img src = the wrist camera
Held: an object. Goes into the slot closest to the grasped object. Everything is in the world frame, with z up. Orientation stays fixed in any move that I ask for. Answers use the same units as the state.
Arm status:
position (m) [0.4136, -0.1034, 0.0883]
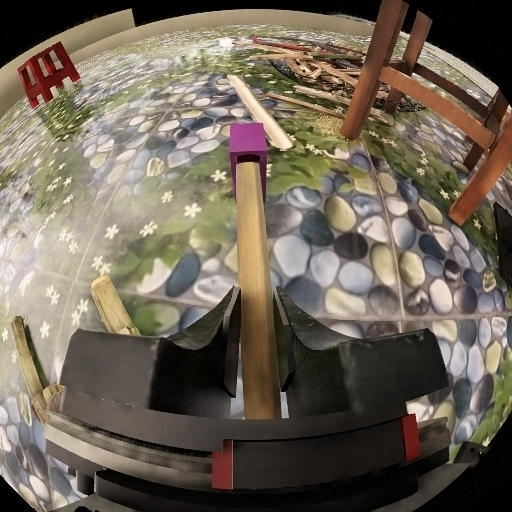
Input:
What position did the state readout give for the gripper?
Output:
[0.4136, -0.1034, 0.0883]
